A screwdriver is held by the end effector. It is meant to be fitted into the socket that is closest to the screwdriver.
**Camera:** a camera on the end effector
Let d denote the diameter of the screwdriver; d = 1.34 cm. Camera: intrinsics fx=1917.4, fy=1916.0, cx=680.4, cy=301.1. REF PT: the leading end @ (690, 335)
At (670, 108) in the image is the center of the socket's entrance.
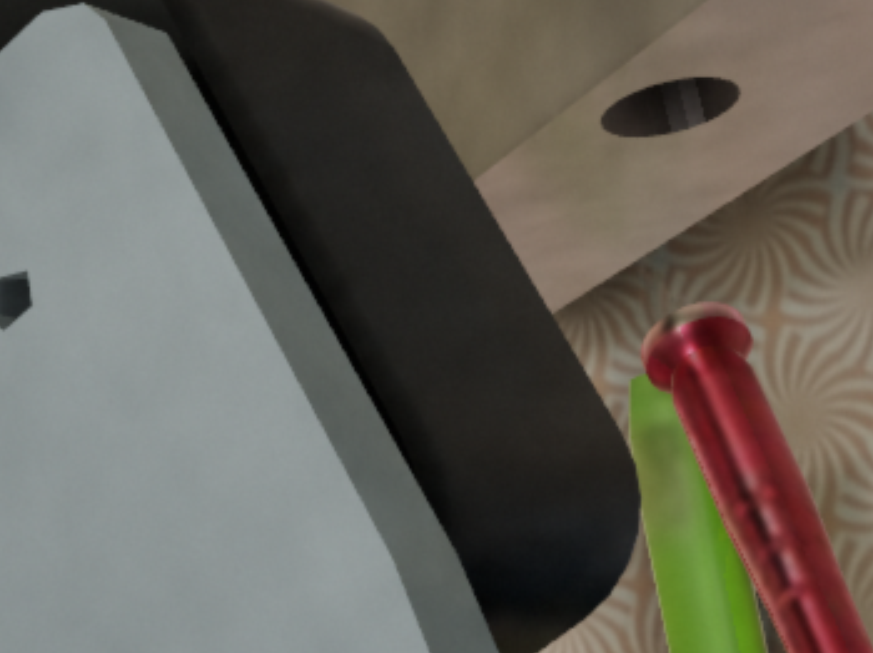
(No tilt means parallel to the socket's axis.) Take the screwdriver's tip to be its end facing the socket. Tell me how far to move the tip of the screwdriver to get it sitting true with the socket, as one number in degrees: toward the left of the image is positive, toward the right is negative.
-8°

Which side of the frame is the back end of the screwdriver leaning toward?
Right

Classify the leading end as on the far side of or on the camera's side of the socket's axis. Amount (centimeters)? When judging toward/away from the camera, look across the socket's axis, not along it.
0.2 cm to the camera's side

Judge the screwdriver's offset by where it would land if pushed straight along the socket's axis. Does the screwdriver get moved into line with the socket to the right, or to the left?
right

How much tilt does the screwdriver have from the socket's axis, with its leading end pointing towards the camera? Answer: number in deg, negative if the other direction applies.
-25

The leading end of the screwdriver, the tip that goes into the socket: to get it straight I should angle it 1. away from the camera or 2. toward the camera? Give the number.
2

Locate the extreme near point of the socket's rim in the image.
(665, 82)

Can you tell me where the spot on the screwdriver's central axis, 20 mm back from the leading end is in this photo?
(745, 459)

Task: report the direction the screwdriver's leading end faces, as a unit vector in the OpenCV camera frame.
[-0.31, -0.70, 0.65]

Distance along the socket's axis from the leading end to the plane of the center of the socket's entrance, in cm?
3.0 cm

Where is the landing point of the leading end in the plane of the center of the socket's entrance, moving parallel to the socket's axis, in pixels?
(637, 111)

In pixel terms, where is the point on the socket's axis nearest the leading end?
(724, 331)

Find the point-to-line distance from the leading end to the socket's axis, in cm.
0.4
